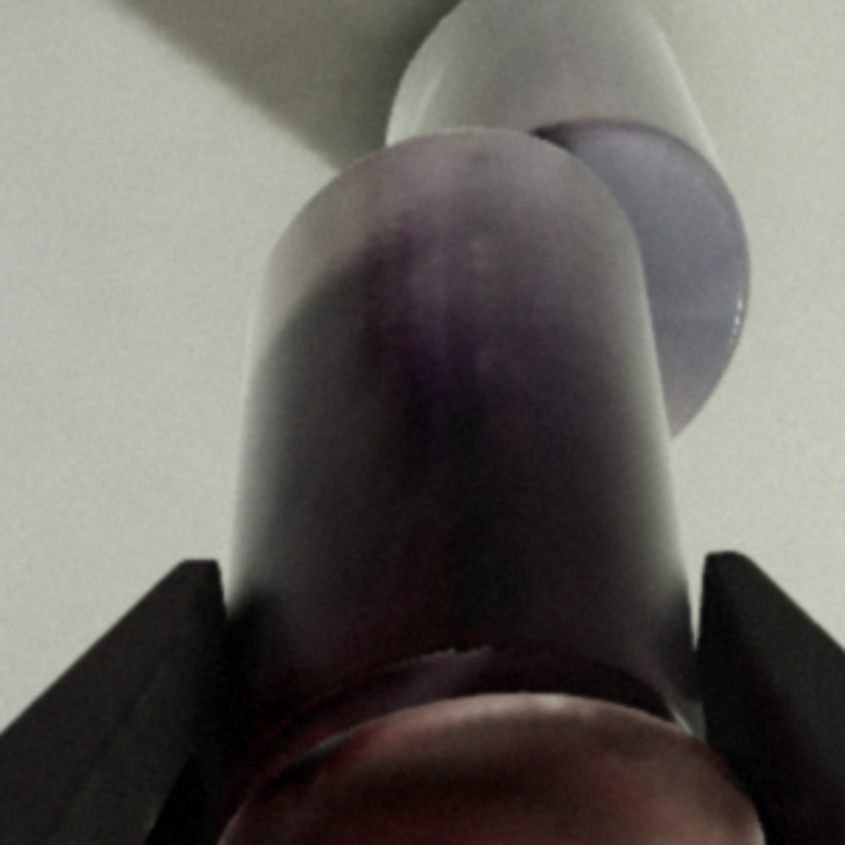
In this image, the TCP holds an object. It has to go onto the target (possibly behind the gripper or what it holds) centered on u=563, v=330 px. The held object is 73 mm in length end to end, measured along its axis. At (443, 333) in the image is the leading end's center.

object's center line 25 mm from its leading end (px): (449, 504)
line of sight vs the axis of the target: 33.4°
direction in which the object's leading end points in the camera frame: [-0.04, -0.60, 0.80]
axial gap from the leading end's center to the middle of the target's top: 4.1 mm
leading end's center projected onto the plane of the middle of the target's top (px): (442, 312)
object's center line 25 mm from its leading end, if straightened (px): (450, 486)
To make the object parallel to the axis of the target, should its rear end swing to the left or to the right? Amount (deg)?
0.7° right
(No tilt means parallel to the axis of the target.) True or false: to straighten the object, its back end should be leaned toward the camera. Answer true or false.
true
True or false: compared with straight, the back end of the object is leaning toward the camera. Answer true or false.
false
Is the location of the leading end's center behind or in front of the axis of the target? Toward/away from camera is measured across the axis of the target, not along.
in front
